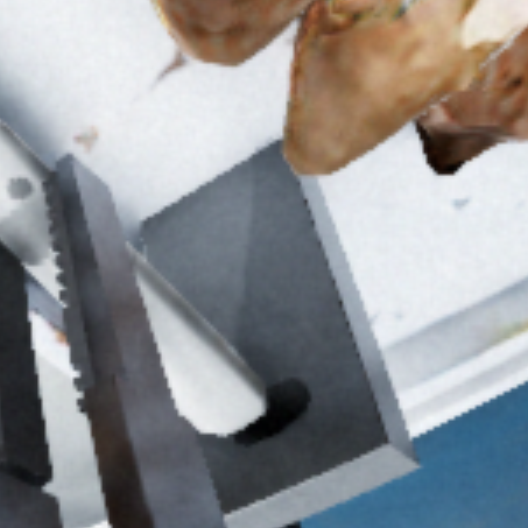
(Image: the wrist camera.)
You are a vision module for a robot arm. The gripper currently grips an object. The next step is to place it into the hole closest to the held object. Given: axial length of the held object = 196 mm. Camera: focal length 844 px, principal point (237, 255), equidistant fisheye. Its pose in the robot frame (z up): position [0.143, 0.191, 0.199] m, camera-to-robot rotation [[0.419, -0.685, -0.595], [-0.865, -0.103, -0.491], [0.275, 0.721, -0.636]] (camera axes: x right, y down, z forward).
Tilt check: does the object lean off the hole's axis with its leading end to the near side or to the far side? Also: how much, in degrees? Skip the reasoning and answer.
Near side, 11 deg
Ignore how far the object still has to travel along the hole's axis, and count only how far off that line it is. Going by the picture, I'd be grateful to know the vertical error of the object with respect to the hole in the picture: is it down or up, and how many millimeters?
Down, 4.8 mm
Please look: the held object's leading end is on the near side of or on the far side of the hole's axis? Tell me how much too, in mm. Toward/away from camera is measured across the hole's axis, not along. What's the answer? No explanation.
Far side, 1.6 mm
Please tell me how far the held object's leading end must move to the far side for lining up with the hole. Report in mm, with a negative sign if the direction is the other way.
-1.6
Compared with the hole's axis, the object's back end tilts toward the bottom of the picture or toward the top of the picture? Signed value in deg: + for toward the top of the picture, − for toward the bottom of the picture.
10
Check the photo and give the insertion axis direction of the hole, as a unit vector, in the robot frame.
[-0.52, -0.85, 0.00]
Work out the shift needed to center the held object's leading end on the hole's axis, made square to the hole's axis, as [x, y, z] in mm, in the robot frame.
[4.2, -2.6, -1.4]
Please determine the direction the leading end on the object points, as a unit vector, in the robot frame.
[-0.54, -0.80, 0.26]
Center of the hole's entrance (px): (269, 411)
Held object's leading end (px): (245, 420)
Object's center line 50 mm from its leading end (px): (118, 295)
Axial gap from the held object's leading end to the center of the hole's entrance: 4.9 mm
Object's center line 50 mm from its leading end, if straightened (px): (118, 346)
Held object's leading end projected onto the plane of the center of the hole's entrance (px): (255, 425)
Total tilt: 15 deg
